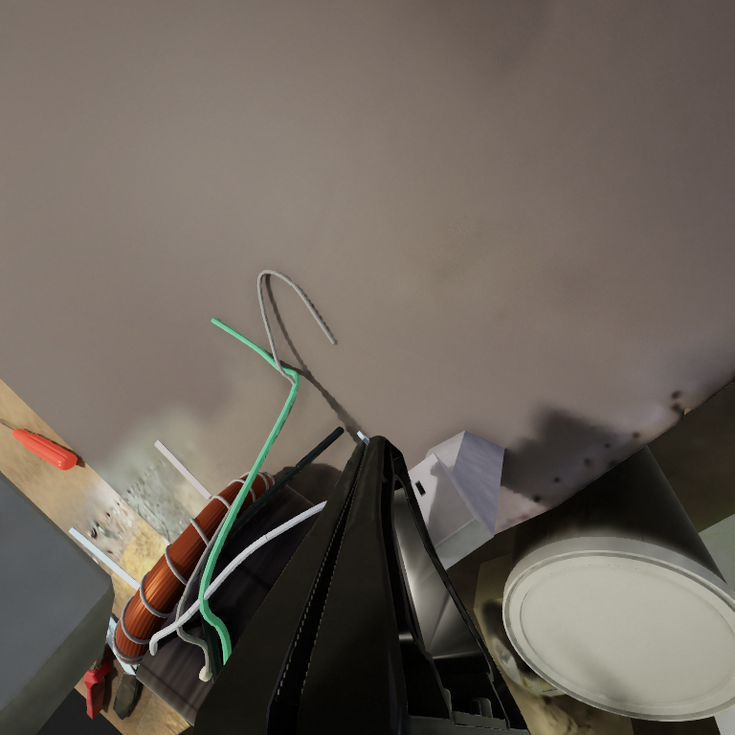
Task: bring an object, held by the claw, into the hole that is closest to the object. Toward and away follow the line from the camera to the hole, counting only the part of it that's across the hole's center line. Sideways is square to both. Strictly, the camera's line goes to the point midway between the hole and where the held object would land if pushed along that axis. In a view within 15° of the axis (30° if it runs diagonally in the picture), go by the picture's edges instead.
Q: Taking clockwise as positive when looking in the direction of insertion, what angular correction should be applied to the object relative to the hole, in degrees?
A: 11°
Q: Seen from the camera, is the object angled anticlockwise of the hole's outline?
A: Yes
